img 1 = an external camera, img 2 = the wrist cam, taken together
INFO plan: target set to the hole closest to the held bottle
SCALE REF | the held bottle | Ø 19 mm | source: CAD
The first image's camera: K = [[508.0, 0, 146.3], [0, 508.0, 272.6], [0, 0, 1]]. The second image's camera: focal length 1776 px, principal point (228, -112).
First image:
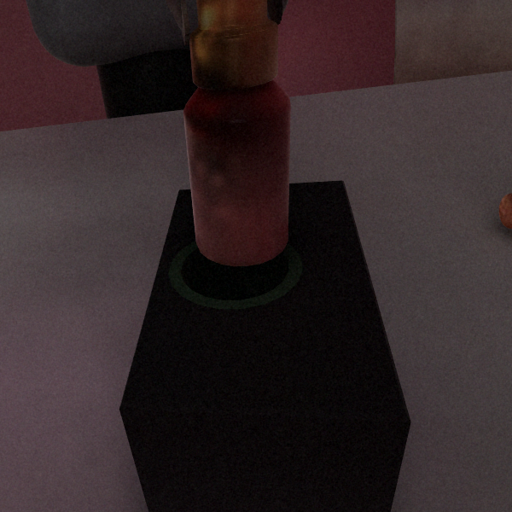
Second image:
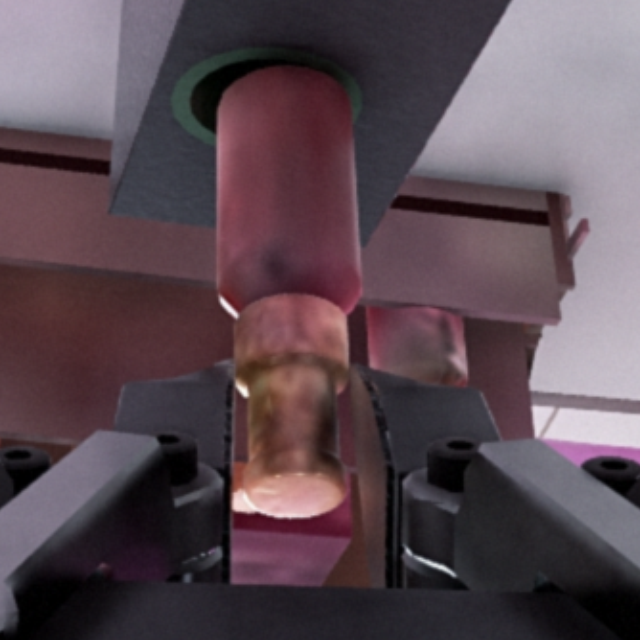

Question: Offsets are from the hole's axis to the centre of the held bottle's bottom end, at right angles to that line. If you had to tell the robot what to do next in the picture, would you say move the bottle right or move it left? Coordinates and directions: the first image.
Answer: I'd say move it left.
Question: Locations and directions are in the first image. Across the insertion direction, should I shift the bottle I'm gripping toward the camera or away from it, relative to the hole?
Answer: I should shift it toward the camera.
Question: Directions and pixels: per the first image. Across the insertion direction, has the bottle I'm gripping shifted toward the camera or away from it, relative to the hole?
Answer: It has shifted away from the camera.
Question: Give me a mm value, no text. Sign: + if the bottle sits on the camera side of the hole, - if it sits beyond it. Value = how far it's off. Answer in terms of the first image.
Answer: -4.2
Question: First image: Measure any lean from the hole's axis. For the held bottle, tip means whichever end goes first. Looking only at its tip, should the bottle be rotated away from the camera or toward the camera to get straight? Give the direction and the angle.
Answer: Away from the camera, 1.7°
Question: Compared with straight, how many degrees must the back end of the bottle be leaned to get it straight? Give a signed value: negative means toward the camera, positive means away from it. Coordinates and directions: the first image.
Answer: -1.7°
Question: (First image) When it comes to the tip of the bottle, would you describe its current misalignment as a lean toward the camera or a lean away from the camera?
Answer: Toward
